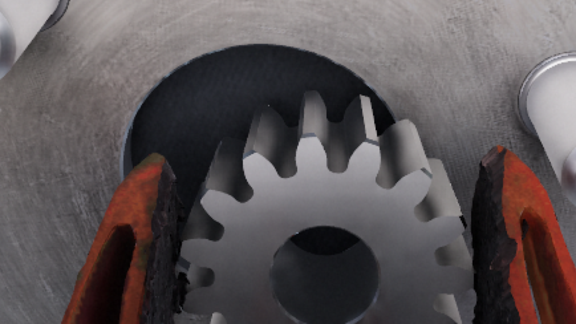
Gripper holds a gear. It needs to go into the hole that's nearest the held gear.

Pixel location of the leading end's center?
(324, 212)
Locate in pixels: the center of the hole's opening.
(264, 177)
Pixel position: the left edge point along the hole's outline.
(121, 170)
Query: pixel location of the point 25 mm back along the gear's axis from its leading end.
(324, 277)
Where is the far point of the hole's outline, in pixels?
(260, 295)
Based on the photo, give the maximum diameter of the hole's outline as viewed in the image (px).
286 px
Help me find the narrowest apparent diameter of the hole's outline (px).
247 px
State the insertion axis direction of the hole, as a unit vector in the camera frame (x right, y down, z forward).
[0.05, -0.39, 0.92]
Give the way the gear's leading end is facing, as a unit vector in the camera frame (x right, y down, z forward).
[0.06, -0.18, 0.98]
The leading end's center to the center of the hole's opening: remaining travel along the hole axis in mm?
8.0 mm
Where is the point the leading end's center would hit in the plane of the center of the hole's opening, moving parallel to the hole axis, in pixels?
(324, 186)
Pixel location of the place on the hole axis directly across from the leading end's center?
(261, 203)
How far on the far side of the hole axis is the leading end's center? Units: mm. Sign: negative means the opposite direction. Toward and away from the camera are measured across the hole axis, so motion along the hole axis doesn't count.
1.1
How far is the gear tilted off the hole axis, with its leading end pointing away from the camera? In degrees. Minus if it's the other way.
12.0
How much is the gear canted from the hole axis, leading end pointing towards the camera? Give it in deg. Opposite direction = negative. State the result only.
-12.0
